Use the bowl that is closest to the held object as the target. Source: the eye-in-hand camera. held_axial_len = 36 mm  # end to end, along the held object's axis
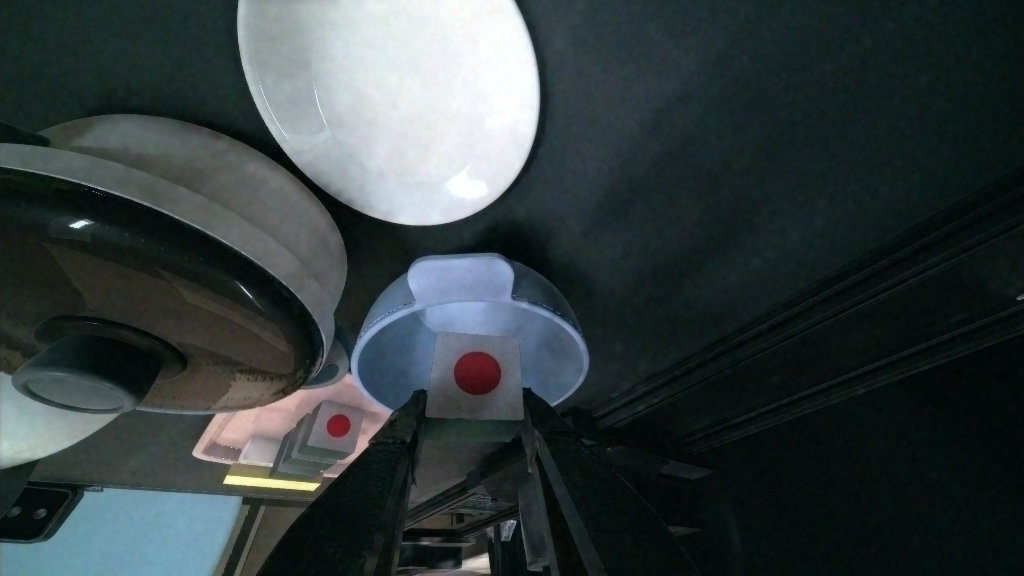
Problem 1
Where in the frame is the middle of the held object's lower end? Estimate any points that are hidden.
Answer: (475, 348)
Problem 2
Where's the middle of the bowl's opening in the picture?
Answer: (475, 378)
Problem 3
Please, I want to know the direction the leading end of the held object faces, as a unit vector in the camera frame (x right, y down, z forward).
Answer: [-0.06, -0.72, 0.70]
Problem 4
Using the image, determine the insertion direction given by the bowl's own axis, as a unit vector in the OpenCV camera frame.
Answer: [-0.09, -0.70, 0.71]
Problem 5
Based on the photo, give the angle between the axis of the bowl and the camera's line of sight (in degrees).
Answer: 60°
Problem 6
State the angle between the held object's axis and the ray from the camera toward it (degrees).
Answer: 56°
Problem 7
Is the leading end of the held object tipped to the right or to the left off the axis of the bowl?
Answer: Right
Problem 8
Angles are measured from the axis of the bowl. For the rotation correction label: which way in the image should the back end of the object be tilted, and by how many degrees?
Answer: Right, 2°
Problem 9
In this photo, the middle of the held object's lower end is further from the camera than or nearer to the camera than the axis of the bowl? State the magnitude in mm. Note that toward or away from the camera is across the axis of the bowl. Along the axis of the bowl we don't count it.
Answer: Nearer, 28.5 mm
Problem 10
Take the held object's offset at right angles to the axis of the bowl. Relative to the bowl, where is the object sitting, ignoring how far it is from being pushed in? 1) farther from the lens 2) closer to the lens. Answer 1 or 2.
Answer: 2
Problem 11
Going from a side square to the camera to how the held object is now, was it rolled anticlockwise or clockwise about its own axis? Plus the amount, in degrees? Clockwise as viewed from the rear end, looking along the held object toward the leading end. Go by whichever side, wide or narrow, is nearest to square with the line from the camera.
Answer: Clockwise, 7°
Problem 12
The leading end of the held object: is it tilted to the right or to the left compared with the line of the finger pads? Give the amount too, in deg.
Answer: Right, 1°
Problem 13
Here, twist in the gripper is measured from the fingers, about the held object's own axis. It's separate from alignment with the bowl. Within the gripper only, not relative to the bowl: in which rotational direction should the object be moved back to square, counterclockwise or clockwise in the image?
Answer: Counterclockwise
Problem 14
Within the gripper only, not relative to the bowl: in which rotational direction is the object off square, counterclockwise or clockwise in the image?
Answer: Clockwise
